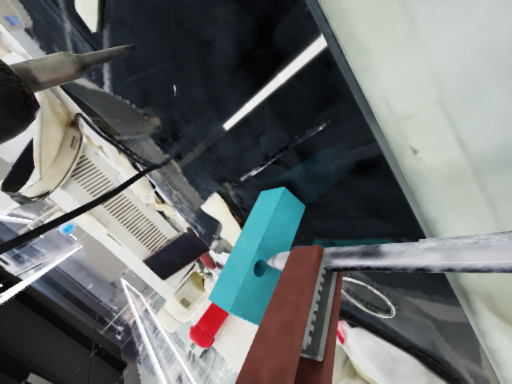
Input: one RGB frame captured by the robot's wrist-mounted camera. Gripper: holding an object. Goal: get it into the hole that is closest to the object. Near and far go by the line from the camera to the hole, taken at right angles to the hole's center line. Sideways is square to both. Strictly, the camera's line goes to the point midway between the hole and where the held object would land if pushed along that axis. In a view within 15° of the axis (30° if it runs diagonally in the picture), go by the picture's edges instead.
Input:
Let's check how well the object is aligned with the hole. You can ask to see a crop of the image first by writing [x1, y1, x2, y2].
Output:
[220, 220, 320, 320]
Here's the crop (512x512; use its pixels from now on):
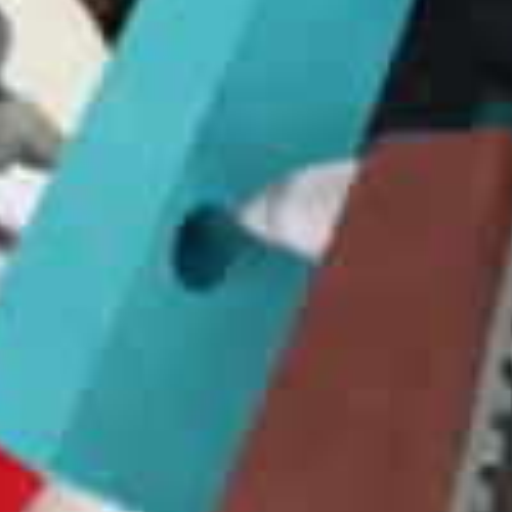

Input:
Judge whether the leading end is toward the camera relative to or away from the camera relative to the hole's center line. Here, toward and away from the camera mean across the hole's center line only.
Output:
away

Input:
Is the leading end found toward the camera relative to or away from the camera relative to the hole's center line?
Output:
away

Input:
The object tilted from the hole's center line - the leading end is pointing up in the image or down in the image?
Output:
down

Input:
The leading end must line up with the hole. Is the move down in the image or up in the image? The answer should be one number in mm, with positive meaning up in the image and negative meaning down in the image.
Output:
-4.9

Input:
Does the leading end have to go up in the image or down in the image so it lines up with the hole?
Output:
down
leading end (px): (240, 215)
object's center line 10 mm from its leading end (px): (290, 212)
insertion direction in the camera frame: [-0.58, 0.13, 0.80]
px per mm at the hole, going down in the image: 8.1
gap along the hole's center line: 2.7 mm
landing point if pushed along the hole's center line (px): (228, 212)
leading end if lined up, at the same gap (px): (217, 250)
